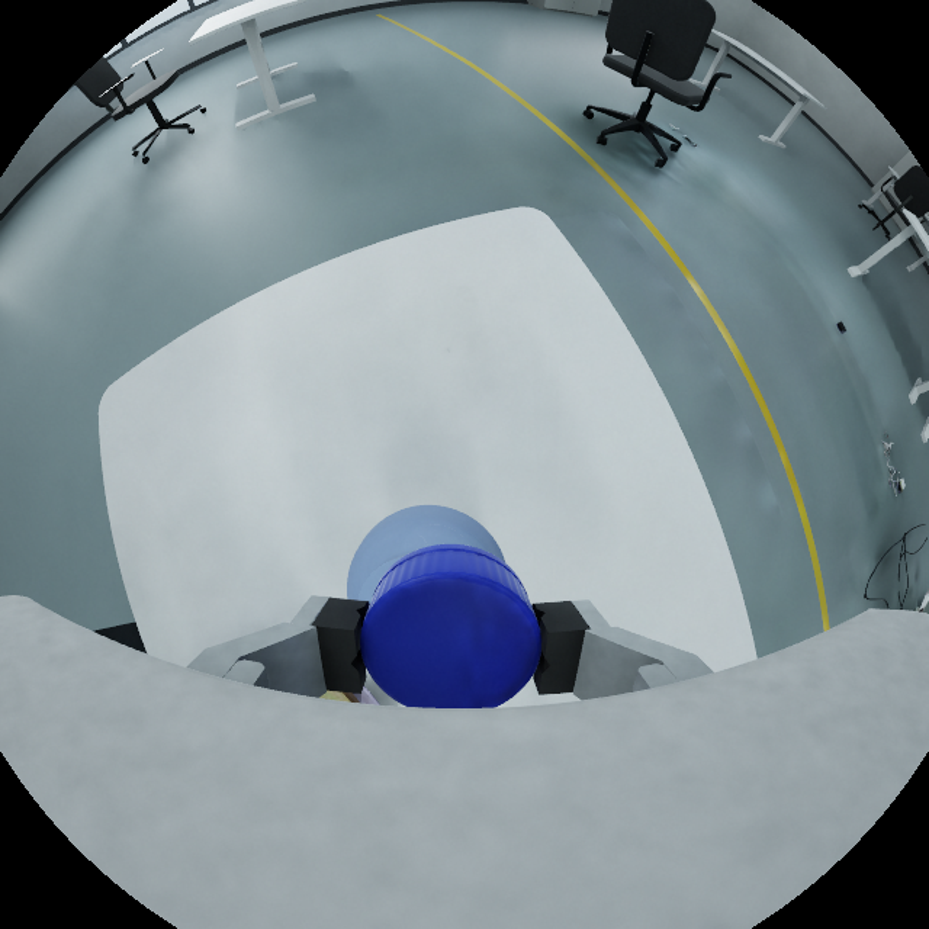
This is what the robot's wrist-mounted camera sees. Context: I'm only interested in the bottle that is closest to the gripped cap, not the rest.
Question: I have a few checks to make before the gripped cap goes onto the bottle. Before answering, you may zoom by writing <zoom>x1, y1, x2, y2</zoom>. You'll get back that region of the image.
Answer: <zoom>300, 450, 590, 740</zoom>
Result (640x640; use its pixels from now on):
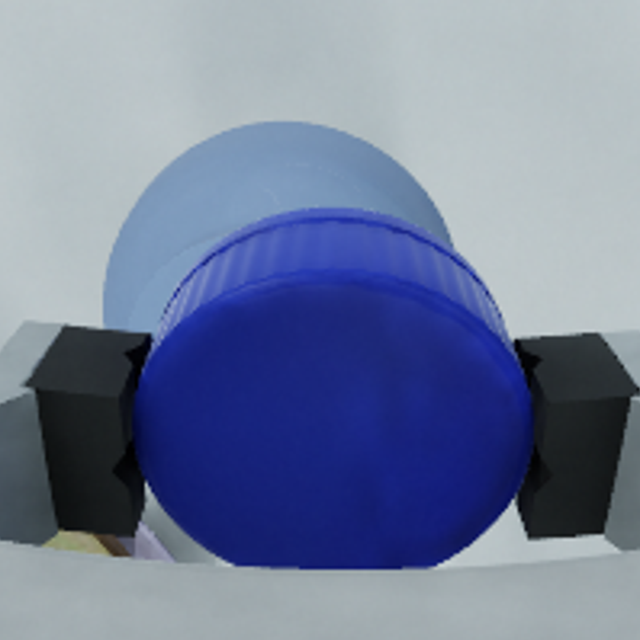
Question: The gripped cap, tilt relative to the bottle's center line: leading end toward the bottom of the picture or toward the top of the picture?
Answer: Up
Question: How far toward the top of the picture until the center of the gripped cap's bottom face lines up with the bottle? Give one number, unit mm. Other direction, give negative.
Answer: -1.6
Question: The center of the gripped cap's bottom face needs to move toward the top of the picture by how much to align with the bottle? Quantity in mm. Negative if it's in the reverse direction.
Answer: -1.6
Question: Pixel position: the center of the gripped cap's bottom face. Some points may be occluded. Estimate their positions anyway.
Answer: (332, 367)
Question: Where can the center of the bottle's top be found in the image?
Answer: (261, 367)
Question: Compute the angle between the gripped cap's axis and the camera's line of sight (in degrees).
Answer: 29
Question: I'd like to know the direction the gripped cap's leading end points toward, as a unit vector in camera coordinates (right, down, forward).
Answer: [-0.03, -0.10, 0.99]
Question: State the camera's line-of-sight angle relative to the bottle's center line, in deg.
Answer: 13
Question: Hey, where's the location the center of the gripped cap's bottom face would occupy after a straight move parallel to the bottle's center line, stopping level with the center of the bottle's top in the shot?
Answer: (331, 355)
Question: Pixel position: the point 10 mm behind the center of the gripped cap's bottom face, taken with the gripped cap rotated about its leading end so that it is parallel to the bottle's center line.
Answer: (333, 388)
